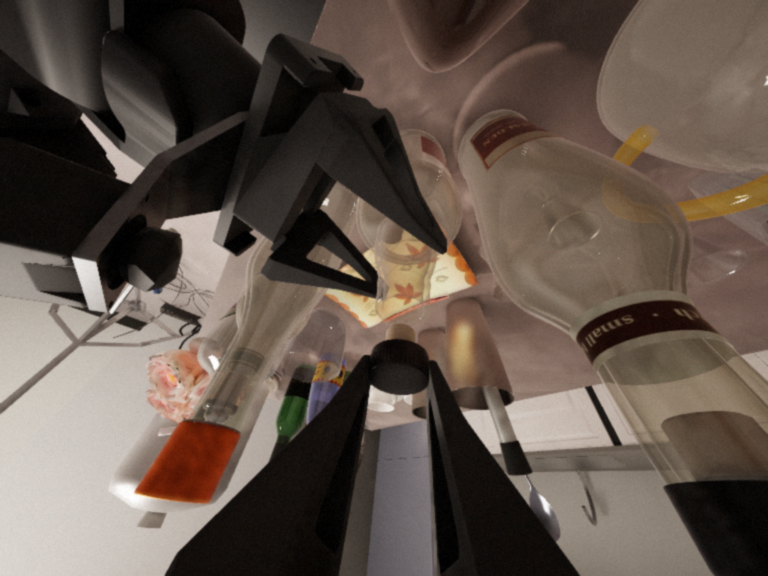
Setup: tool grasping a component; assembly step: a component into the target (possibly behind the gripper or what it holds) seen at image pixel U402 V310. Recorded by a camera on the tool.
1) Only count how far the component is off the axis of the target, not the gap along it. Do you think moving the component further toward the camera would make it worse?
No
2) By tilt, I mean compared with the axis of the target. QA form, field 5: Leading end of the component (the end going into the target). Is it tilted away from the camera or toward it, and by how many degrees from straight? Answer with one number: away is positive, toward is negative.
6.0°
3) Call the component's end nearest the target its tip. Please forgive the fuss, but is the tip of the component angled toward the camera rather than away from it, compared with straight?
No
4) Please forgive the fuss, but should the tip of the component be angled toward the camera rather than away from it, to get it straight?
Yes
